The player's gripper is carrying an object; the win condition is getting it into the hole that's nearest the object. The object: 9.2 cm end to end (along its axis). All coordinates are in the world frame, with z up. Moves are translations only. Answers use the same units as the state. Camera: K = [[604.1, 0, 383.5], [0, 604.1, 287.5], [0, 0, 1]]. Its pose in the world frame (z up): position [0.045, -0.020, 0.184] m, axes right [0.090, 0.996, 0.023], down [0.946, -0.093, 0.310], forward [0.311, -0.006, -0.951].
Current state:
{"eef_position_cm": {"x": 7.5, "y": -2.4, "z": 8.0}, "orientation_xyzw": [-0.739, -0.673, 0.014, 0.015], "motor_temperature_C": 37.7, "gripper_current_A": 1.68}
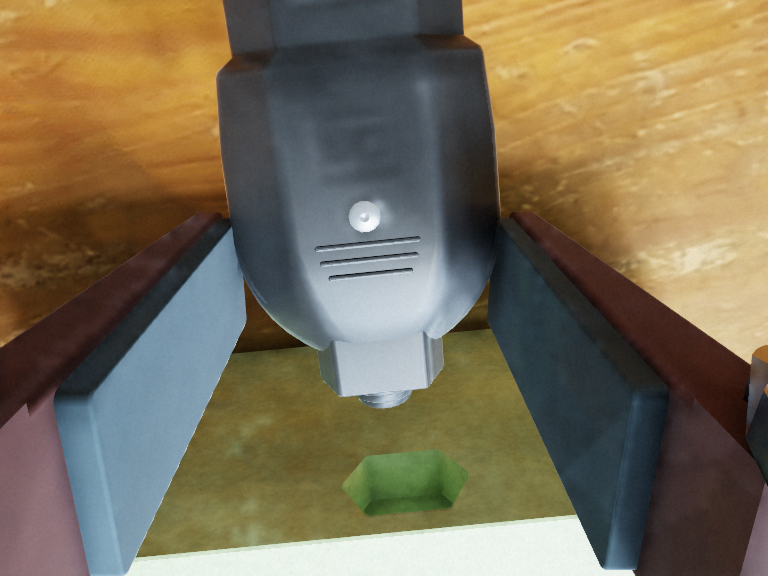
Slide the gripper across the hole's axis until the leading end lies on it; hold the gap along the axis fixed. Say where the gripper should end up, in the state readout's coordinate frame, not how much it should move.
{"x": 7.5, "y": -2.2, "z": 7.3}
